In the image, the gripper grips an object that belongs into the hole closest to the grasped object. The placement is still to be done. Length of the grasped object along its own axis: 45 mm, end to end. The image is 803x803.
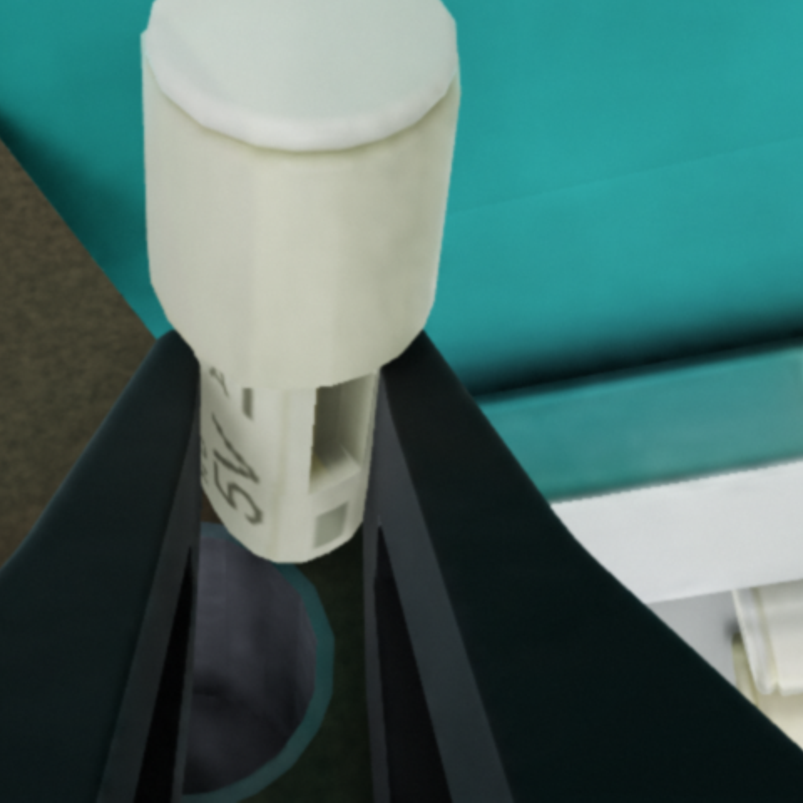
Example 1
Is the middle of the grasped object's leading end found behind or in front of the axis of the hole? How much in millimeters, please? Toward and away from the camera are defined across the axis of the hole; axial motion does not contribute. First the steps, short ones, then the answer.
Leading end at [280, 483], hole at [180, 657]
Gap along the axis ≈ 21.7 mm
Pushed straight in, it lands at [274, 641]
Its miss has a component of 14.3 px away from the viewer
Scale that way ≈ 11.29 px/mm
Offset = 14.3 / 11.29 = 1.3 mm
Answer: 1.3 mm behind

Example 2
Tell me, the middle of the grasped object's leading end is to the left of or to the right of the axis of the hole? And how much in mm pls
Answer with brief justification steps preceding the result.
Leading end at [280, 483], hole at [180, 657]
Gap along the axis ≈ 21.7 mm
Pushed straight in, it lands at [274, 641]
Its miss has a component of 93.9 px to the right
Scale that way ≈ 11.82 px/mm
Offset = 93.9 / 11.82 = 7.9 mm
Answer: 7.9 mm right
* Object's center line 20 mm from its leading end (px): [289, 304]
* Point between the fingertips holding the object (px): [284, 388]
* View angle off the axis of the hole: 30 degrees
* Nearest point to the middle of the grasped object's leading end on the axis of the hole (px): [176, 498]
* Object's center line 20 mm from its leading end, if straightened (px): [287, 304]
